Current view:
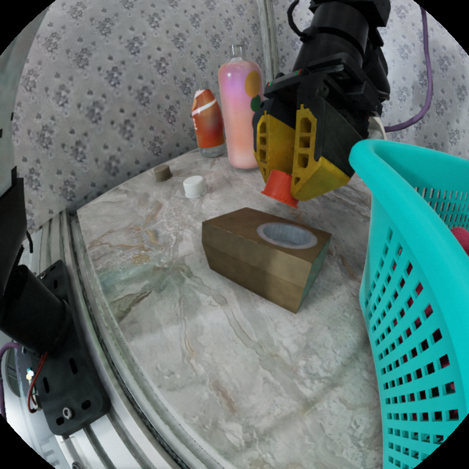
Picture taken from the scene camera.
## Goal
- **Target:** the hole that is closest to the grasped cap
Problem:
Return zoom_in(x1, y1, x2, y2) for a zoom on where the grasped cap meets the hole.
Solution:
zoom_in(230, 160, 330, 260)
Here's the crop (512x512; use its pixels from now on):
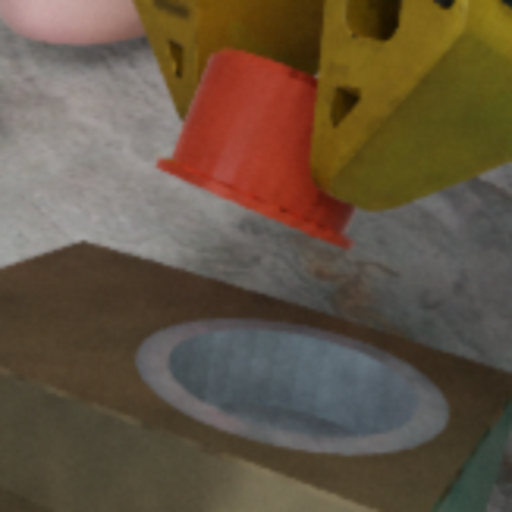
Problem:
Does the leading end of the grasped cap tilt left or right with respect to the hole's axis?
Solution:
left
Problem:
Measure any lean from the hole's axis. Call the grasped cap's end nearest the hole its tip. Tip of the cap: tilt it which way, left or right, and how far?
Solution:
14° to the right
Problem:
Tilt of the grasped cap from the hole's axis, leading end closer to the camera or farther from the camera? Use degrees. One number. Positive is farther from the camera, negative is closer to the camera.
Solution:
-12
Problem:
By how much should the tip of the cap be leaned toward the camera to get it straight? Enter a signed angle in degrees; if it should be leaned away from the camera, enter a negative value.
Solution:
-12°
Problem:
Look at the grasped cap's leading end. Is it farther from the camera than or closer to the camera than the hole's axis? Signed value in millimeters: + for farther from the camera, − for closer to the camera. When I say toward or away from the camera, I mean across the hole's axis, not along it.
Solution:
23
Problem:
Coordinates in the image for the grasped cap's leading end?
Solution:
[253, 207]
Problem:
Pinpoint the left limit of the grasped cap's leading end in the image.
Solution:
[155, 166]
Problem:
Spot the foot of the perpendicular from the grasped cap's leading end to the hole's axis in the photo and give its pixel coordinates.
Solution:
[316, 259]
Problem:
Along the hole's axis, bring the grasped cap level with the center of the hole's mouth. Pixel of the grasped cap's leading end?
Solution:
[237, 311]
